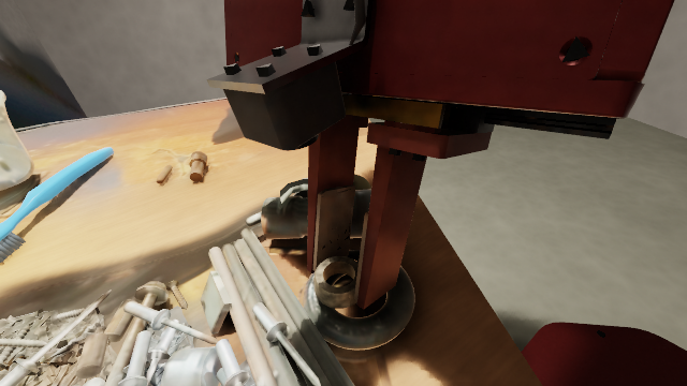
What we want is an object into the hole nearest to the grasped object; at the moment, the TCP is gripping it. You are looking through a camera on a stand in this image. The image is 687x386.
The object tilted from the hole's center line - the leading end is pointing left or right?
Left
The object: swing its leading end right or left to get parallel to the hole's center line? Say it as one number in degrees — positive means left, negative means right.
-3
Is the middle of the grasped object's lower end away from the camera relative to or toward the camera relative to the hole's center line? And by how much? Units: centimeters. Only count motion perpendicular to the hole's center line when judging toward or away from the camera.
Toward, 0.12 cm
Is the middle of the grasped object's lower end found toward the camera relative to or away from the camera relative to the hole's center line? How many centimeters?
Toward, 0.12 cm
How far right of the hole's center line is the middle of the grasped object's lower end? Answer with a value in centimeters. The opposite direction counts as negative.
-0.79
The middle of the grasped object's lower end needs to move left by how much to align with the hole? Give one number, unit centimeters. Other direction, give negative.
-0.79
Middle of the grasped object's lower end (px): (339, 285)
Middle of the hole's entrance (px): (357, 286)
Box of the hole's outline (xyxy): [322, 259, 393, 320]
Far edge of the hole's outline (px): (353, 259)
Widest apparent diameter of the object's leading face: 51 px
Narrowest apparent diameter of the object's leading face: 43 px
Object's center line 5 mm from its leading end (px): (339, 278)
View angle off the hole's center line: 37°
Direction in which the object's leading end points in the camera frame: [0.03, 0.82, 0.57]
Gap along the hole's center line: 0.38 cm
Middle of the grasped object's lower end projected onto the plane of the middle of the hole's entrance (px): (340, 290)
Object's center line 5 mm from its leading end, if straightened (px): (338, 278)
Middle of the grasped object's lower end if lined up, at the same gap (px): (356, 281)
